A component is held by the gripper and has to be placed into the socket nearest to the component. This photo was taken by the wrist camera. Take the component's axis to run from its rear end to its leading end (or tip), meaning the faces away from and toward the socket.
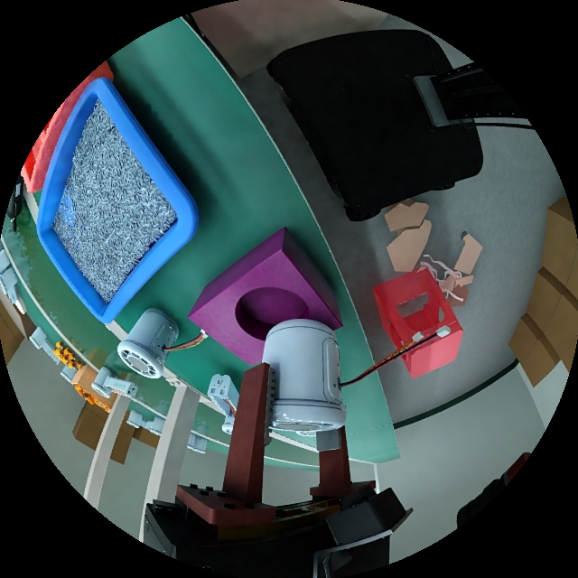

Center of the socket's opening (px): [272, 317]
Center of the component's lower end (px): [301, 337]
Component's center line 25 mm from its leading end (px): [300, 369]
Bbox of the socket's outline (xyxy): [234, 287, 310, 342]
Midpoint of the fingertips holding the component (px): [297, 386]
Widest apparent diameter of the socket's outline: 76 px
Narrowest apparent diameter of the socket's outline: 54 px
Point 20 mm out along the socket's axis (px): [269, 339]
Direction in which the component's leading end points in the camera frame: [0.07, -0.69, 0.72]
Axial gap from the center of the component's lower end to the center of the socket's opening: 4.1 mm
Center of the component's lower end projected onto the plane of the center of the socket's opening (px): [301, 333]

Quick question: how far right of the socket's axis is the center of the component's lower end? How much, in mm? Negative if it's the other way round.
21.4

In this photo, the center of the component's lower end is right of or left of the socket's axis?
Right

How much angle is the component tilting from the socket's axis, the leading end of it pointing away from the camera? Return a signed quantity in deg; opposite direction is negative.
-9

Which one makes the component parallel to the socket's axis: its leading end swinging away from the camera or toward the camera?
Away

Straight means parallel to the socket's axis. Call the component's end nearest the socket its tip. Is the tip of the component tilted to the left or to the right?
The tip is tilted to the right.

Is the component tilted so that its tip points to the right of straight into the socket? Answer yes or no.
yes

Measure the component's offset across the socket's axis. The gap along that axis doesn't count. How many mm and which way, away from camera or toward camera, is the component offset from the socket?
15.0 mm away from the camera.

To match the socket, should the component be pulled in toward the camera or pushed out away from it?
Pulled in
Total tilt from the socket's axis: 9°
